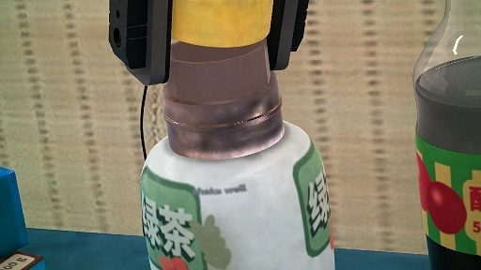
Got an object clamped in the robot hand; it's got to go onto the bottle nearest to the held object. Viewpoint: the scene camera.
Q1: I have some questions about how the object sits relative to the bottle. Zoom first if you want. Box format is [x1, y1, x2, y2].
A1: [110, 0, 340, 230]
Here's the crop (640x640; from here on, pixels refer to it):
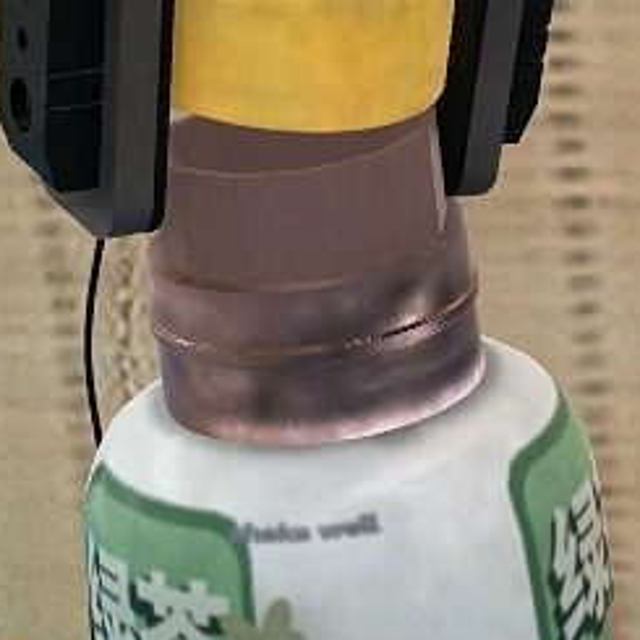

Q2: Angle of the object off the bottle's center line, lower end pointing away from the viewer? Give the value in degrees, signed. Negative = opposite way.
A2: 7

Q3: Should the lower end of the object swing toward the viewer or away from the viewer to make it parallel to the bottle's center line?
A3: toward

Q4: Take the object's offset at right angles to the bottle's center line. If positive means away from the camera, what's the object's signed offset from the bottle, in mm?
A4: +3 mm

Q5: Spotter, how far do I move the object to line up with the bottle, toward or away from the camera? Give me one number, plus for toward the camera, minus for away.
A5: +3 mm

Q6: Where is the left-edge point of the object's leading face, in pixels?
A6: (106, 50)

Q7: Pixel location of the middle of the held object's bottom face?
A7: (276, 64)

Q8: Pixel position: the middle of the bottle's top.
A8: (291, 129)

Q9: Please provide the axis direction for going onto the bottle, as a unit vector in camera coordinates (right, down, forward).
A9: [0.12, 0.92, 0.37]

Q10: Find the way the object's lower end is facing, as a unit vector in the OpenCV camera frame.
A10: [-0.12, 0.88, 0.46]

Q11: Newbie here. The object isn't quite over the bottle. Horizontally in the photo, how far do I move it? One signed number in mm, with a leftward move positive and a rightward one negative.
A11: -1 mm

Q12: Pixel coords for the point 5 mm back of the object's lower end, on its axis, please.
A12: (280, 25)

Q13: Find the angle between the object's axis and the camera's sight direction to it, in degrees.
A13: 68°

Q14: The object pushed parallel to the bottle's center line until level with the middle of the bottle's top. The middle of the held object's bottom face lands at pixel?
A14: (283, 123)

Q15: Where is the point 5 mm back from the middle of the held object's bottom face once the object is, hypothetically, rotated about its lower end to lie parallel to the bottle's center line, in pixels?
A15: (270, 24)
